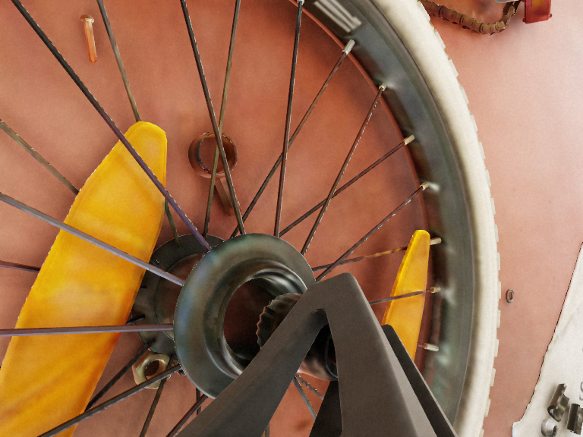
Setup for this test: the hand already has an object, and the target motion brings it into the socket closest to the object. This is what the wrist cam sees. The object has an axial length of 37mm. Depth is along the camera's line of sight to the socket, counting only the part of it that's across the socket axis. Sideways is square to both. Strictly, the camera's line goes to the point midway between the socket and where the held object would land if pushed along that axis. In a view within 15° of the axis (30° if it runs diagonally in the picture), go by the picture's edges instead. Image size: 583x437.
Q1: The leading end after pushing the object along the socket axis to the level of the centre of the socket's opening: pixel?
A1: (278, 325)
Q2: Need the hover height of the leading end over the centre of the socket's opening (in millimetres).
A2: 2.9
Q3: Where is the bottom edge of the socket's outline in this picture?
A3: (252, 373)
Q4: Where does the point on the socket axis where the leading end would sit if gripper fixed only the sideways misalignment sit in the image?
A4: (274, 323)
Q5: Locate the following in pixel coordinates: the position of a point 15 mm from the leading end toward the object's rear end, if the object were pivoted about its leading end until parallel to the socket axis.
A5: (311, 337)
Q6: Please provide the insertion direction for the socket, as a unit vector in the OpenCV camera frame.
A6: [-0.59, 0.02, 0.81]
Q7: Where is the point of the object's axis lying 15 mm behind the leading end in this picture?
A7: (311, 336)
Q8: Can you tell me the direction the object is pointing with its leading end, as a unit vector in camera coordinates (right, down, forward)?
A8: [-0.59, 0.03, 0.80]
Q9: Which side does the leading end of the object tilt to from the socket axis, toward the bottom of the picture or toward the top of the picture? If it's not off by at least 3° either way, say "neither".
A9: neither
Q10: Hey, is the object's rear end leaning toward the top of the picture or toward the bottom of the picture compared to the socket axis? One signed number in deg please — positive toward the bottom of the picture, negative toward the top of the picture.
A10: -1
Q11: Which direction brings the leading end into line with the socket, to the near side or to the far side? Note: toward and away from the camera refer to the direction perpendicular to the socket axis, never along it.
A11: Near side
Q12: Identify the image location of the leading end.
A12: (283, 327)
